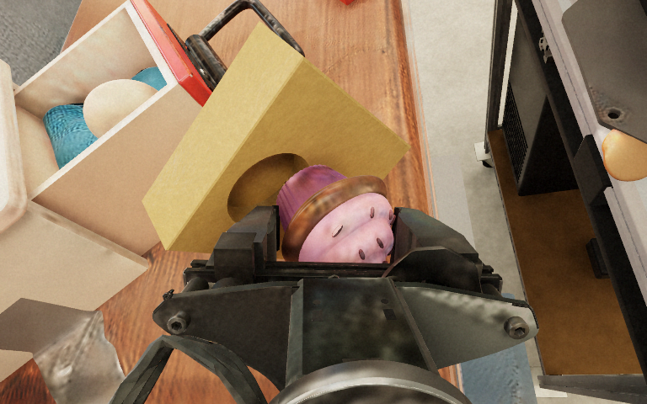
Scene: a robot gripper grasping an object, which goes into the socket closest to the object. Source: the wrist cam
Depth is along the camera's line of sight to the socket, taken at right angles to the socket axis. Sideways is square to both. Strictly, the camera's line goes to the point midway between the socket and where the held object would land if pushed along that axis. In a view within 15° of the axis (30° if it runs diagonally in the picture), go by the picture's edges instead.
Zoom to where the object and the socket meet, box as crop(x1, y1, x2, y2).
crop(170, 100, 400, 330)
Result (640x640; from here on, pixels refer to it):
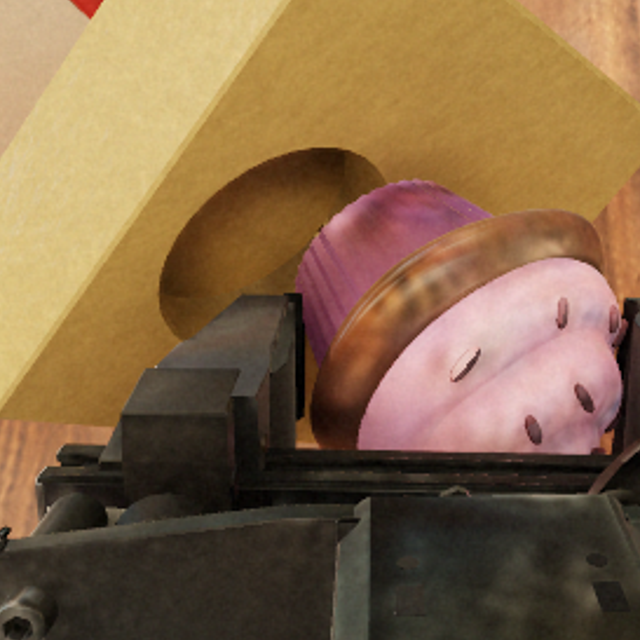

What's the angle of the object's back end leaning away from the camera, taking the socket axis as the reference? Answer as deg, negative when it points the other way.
2

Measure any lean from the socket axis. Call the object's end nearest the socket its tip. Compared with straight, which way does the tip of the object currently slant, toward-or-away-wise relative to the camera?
Toward the camera

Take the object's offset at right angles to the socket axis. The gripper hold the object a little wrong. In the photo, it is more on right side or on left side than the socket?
Right side

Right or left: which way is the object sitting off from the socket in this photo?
right

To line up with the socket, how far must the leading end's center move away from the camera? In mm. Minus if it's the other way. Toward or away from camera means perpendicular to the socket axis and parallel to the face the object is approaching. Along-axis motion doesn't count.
-13.1

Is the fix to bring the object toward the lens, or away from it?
Toward the lens, 13.1 mm.

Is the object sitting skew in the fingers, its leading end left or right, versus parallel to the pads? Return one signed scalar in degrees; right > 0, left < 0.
-35
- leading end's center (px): [372, 249]
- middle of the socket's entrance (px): [280, 255]
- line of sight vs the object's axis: 57 deg

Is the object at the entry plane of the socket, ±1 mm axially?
yes
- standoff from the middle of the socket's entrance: 0.9 mm
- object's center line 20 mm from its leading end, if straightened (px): [443, 330]
